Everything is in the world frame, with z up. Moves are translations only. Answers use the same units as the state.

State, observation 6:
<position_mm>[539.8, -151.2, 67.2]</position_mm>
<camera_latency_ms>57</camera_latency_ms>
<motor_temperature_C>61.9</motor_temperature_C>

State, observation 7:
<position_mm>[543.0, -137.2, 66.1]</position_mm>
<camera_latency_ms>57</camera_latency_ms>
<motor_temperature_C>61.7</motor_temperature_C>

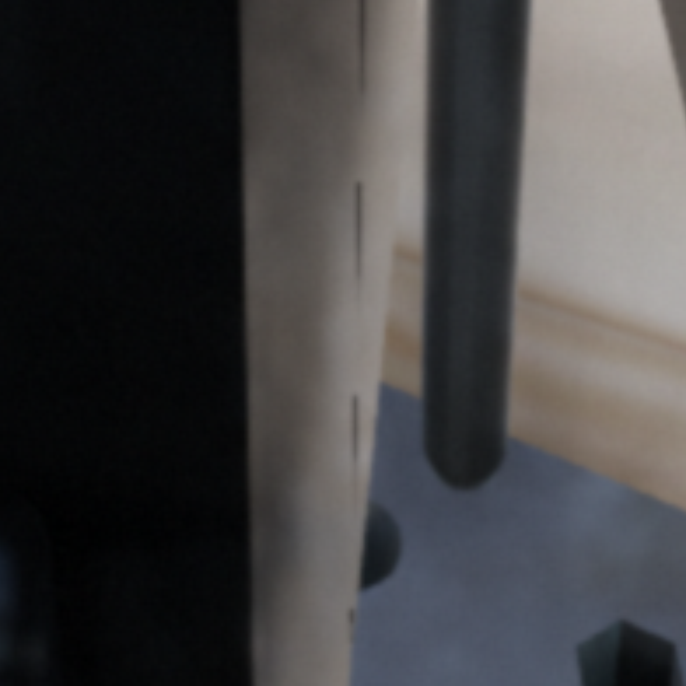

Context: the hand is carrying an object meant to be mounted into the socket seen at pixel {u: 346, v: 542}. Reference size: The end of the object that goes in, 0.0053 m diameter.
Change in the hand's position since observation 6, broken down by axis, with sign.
[3.2, 14.0, -1.1]

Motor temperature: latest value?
61.7 C

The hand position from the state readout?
[543.0, -137.2, 66.1]
